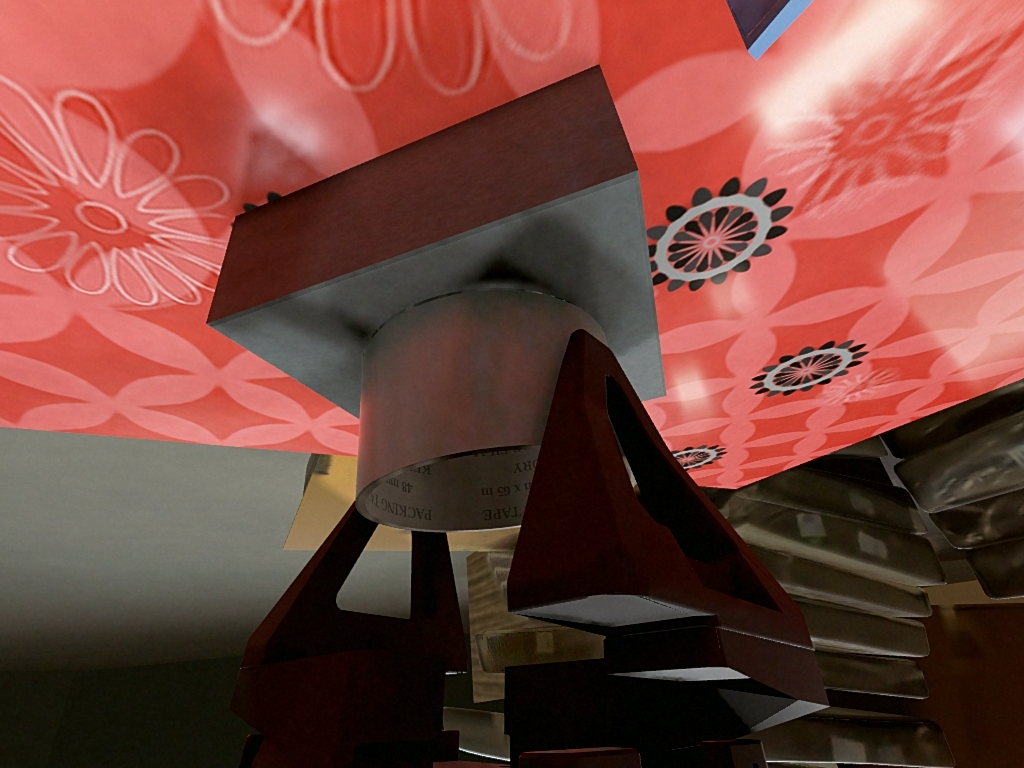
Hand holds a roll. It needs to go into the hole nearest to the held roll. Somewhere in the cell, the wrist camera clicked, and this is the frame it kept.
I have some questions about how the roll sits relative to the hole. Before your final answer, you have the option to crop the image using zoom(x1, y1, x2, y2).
zoom(220, 140, 750, 670)
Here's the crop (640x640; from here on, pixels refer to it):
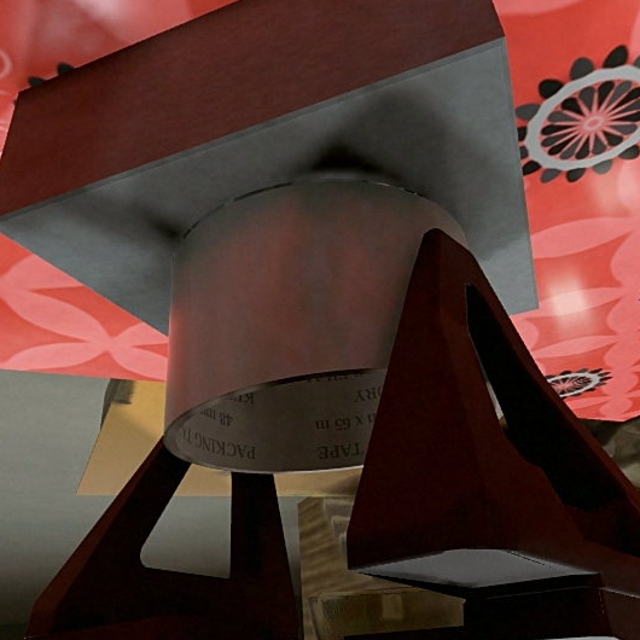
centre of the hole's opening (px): (322, 275)
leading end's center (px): (323, 278)
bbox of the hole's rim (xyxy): [173, 178, 465, 338]
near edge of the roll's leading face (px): (315, 182)
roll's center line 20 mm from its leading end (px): (330, 341)
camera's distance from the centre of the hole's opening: 16.6 cm
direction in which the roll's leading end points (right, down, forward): [-0.11, -0.87, 0.49]
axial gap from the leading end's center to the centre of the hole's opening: 3 mm
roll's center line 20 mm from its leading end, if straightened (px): (329, 341)
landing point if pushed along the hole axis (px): (322, 269)
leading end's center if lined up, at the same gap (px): (322, 284)
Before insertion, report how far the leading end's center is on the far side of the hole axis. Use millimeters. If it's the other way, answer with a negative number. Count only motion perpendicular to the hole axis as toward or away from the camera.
-4
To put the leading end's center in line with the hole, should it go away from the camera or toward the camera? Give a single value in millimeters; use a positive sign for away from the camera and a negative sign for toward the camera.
4
